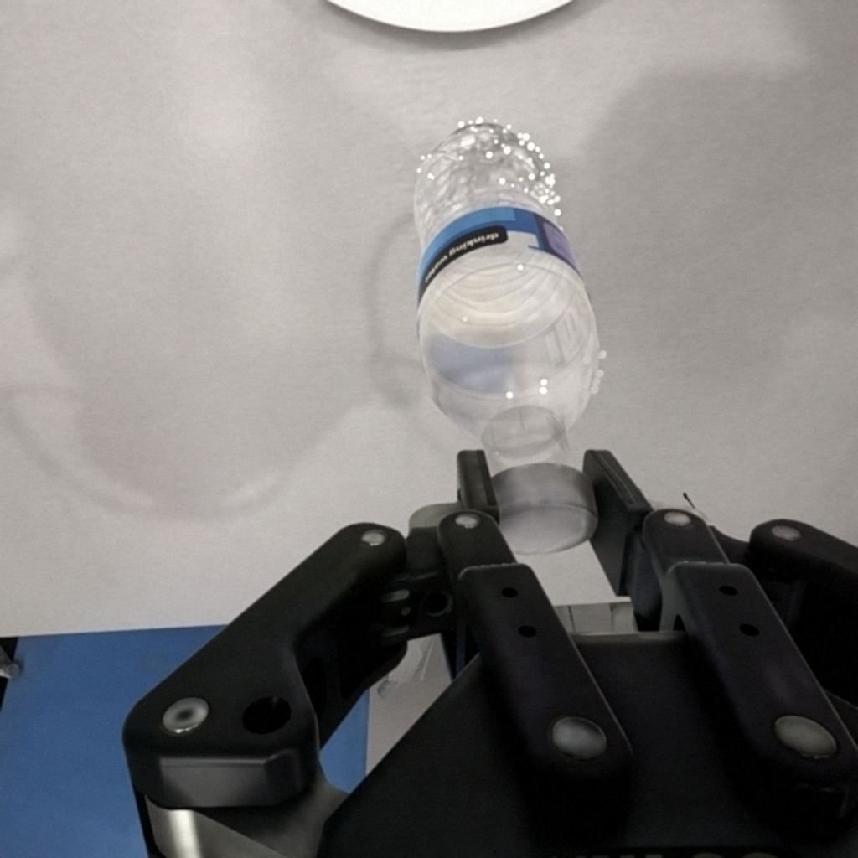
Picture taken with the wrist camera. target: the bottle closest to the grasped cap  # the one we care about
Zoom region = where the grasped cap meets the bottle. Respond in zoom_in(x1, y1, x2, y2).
zoom_in(480, 340, 710, 570)
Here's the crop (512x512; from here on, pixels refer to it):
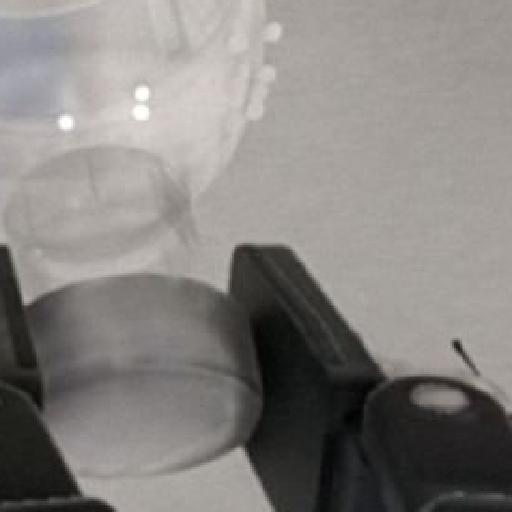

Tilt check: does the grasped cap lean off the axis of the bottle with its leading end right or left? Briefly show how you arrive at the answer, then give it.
Leading end at (121, 336)
10 mm back along its center line: (131, 413)
If it were straight, that would be at (133, 403)
The difference has a component of 3.8 px left
At about 8.93 px/mm, that's 3.8 / 8.93 = 0.4 mm
Its tail end leans asin(0.4 / 10) = 2° that way, so its leading end points right
Final answer: right

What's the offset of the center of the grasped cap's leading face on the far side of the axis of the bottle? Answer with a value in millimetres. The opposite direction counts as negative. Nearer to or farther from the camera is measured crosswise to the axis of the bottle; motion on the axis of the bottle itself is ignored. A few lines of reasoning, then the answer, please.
Leading end at (121, 336), bottle at (105, 264)
Gap along the axis ≈ 16.1 mm
Pushed straight on, it lands at (104, 239)
Its miss has a component of 24.2 px closer to the camera
Scale that way ≈ 5.43 px/mm
Offset = 24.2 / 5.43 = 4.5 mm
Final answer: -4.5

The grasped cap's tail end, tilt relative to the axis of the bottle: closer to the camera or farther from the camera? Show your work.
If it were straight, the grasped cap would be seen about 50° from end-on
It's seen about 61° from end-on
Its tail end leans 61 - 50 = 11° farther from the camera, so its leading end points closer to the camera
Final answer: farther
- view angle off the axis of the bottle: 47 degrees
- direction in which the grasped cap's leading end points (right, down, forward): [-0.02, -0.81, 0.58]
